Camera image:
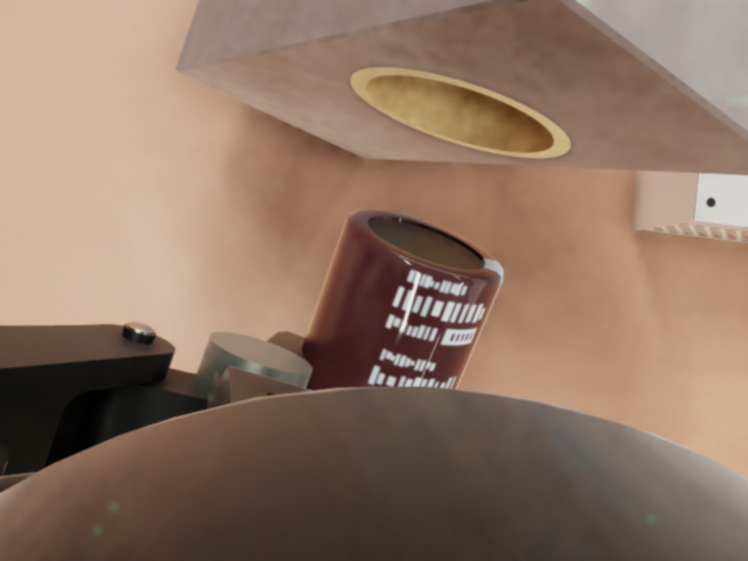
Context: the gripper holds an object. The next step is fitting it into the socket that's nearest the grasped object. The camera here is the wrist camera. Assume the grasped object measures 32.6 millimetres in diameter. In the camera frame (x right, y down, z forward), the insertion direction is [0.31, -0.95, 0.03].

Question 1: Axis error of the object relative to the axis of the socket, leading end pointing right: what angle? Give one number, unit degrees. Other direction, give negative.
3

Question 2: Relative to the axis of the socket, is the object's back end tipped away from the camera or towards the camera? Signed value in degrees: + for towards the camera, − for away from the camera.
-21
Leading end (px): [427, 240]
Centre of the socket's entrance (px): [458, 116]
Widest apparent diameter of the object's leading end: 167 px
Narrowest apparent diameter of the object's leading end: 43 px
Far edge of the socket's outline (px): [451, 138]
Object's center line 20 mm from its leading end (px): [393, 330]
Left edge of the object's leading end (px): [349, 211]
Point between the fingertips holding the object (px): [358, 407]
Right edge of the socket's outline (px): [552, 146]
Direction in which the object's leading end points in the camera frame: [0.32, -0.89, -0.33]
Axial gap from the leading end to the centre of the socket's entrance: 25 mm
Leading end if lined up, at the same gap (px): [418, 238]
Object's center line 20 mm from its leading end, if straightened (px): [395, 338]
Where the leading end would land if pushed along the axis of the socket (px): [467, 116]
